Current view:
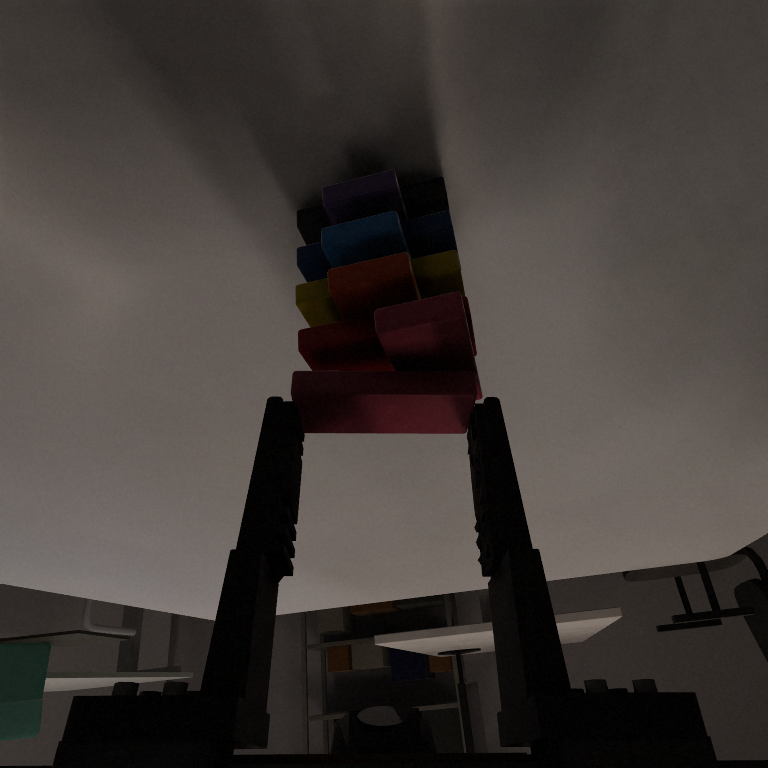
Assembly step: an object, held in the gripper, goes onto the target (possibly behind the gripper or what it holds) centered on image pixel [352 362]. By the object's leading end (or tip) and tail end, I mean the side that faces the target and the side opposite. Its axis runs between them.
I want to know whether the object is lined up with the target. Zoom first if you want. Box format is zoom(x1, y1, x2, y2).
zoom(230, 200, 550, 520)
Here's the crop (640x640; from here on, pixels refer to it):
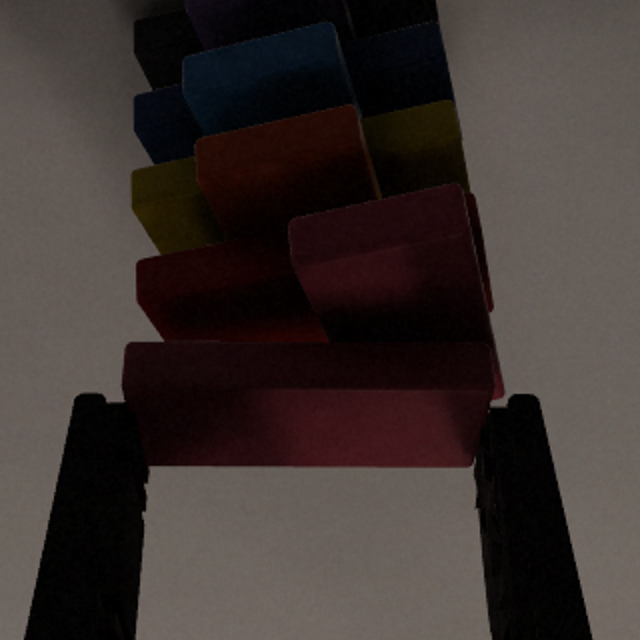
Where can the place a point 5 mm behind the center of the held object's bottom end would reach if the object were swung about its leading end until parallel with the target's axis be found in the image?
x=310, y=420
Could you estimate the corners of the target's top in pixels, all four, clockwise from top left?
x=131, y=302, x=315, y=266, x=346, y=344, x=182, y=374
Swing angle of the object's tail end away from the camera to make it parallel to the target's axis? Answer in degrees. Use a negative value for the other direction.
+5
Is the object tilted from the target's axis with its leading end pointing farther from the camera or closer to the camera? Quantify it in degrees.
farther, 5 deg
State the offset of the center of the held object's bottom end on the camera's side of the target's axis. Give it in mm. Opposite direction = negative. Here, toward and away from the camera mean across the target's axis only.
+0.7
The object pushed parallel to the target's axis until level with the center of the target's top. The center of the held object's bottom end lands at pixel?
x=300, y=316
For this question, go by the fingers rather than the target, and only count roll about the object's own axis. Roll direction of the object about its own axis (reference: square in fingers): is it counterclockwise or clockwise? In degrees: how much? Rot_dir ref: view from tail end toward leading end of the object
0 deg
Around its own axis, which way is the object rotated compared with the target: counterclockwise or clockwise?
clockwise
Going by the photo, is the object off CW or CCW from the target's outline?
It's off 14° CW.
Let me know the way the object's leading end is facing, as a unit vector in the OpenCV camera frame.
[-0.01, -0.84, 0.55]
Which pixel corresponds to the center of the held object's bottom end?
x=307, y=383
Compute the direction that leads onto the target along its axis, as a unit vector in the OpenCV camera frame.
[-0.09, -0.88, 0.47]
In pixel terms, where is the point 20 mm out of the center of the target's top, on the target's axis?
x=254, y=467
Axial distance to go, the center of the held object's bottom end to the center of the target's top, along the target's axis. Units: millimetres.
9.7 mm
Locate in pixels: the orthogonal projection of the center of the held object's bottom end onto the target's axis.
x=249, y=391
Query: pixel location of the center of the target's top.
x=244, y=324
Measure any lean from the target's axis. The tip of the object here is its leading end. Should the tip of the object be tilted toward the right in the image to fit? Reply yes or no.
no
